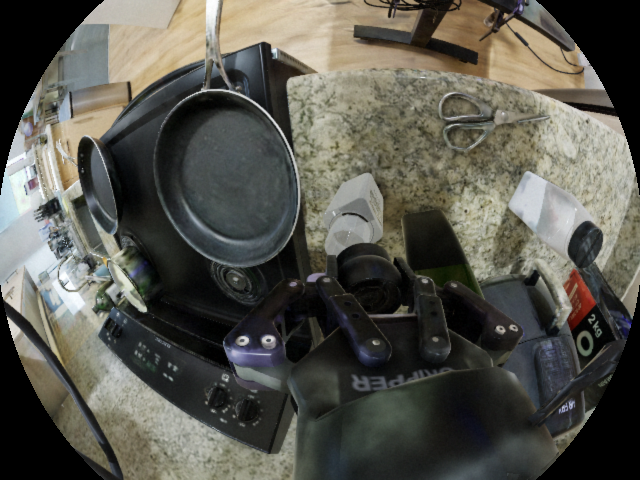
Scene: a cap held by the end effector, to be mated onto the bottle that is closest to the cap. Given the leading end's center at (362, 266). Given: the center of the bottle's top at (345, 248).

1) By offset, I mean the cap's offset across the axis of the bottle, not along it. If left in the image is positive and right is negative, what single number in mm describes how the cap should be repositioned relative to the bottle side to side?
+17.6 mm

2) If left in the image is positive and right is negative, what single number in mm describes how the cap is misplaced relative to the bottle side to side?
-17.6 mm

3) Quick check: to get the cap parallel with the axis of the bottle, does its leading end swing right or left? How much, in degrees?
14° right

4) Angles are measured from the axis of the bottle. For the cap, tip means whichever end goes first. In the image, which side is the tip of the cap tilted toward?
Left

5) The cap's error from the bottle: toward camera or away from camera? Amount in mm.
Toward camera, 6.0 mm.

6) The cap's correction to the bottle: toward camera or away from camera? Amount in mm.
Away from camera, 6.0 mm.
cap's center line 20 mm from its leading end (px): (366, 284)
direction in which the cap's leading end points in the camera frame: [0.01, -0.54, 0.84]
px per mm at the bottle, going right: 1.1
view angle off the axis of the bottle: 34°
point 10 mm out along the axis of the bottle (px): (344, 254)
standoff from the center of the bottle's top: 29.2 mm
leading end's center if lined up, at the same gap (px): (340, 267)
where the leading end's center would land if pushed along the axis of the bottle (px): (365, 247)
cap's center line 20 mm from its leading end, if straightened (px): (359, 283)
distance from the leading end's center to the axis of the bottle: 18.6 mm
